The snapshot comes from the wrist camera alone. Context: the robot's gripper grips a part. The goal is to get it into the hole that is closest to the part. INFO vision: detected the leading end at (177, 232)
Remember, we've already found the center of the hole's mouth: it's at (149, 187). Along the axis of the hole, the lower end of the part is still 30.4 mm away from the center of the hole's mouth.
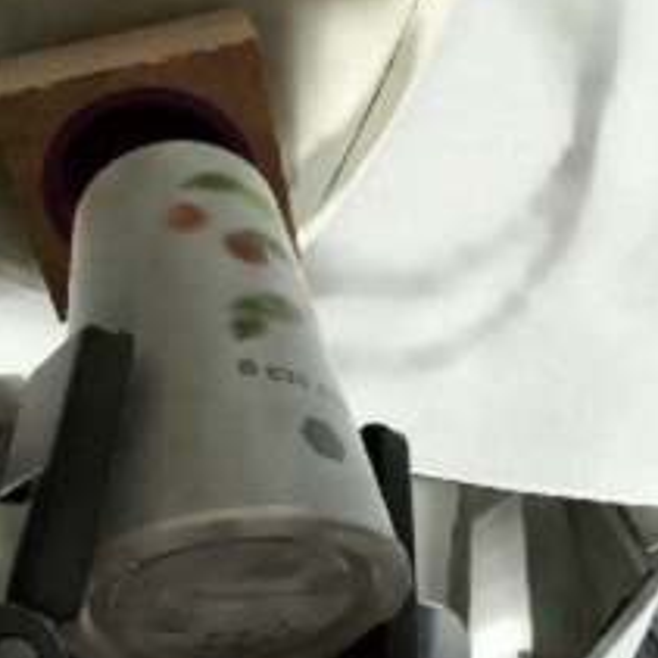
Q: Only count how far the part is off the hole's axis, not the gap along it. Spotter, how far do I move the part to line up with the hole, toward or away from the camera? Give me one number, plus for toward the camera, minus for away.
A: -4.9 mm
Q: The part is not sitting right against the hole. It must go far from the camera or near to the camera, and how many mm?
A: Far from the camera, by 4.9 mm.
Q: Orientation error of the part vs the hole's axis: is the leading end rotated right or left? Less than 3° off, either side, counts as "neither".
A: neither
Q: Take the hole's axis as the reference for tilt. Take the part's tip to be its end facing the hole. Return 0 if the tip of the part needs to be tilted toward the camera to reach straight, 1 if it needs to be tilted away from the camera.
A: 1
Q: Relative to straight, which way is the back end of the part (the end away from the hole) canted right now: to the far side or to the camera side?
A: Far side
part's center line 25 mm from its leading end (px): (187, 308)
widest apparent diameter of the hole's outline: 183 px
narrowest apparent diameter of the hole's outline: 161 px
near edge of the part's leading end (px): (171, 140)
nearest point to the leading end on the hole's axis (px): (152, 254)
